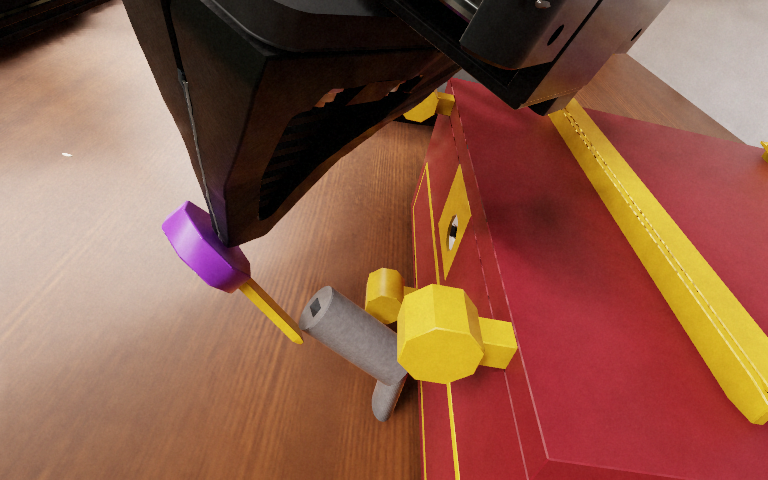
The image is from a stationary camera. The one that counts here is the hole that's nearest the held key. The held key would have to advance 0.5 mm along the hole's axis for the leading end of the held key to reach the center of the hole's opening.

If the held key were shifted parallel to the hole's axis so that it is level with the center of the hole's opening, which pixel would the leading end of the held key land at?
[302, 339]

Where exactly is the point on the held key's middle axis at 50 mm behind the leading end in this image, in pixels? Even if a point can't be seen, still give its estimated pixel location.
[184, 222]

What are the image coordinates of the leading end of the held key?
[301, 338]

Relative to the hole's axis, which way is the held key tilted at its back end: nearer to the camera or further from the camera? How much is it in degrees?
Nearer, 4°

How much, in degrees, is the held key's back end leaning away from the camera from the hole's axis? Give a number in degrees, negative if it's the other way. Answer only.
-4

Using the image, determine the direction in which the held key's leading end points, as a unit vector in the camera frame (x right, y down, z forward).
[0.57, 0.72, 0.40]

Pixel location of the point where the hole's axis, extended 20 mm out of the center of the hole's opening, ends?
[266, 273]

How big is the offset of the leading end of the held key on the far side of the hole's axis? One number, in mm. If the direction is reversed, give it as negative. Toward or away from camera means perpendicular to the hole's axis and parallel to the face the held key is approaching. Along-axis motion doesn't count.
-6.7

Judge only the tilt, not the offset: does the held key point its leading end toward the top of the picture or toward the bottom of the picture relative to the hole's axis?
Down

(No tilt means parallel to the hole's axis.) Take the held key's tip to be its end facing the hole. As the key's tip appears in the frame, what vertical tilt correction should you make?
Tip tilted up

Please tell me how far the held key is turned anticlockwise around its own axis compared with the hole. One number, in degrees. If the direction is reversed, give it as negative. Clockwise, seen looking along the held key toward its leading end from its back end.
+1
